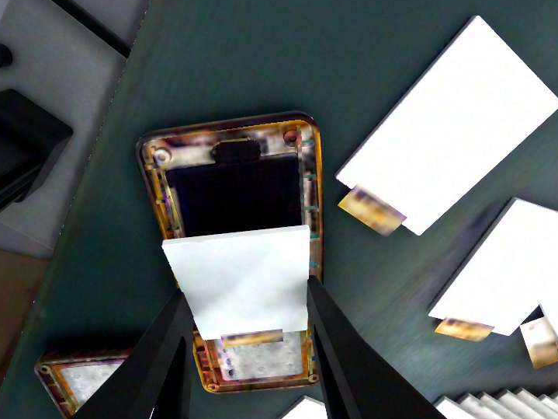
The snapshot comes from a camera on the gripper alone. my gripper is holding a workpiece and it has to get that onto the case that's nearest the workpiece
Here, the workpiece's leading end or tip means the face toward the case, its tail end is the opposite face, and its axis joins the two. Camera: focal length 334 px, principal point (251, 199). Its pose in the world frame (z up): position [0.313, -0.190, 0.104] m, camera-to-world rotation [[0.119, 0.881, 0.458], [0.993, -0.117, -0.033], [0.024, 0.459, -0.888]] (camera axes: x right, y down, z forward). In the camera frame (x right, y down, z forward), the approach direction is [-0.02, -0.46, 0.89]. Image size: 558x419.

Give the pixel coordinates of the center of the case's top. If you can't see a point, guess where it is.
(250, 287)
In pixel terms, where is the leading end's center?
(246, 289)
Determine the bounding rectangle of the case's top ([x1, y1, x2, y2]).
[127, 110, 328, 396]
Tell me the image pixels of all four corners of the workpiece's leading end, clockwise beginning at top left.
(162, 239), (308, 223), (306, 324), (202, 334)
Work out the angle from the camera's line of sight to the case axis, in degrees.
42
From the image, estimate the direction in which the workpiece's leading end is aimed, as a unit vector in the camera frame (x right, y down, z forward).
[-0.05, -0.67, 0.74]
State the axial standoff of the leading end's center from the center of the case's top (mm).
8.7
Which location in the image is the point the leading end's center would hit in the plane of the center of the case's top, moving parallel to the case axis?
(246, 272)
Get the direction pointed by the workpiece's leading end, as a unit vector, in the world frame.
[-0.26, 0.00, -0.97]
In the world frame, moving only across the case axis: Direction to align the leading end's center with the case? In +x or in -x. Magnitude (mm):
7.2 mm +x
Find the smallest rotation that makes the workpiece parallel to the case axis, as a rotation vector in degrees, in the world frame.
[0, -15, 0]
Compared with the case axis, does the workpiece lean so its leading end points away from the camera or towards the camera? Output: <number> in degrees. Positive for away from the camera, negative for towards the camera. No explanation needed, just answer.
-15
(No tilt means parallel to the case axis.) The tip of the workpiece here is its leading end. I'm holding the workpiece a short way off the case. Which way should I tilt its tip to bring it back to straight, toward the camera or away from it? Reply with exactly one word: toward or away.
away
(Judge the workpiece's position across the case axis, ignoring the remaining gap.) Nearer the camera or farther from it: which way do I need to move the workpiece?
Farther from it.
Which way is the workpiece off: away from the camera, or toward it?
toward
